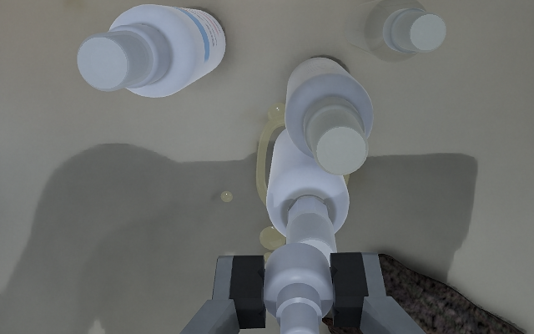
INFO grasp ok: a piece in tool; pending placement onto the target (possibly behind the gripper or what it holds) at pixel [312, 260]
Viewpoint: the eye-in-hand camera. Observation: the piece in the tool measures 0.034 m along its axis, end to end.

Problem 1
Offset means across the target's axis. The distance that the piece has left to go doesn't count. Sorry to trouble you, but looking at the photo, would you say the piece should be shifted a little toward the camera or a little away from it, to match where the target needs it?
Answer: toward
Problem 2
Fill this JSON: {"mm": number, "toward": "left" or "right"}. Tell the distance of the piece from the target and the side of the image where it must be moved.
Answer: {"mm": 5.1, "toward": "right"}
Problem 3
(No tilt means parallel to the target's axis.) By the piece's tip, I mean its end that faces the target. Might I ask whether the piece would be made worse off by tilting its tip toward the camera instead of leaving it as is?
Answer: Yes
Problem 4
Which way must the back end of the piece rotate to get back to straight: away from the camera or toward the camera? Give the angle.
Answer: Toward the camera, 3°
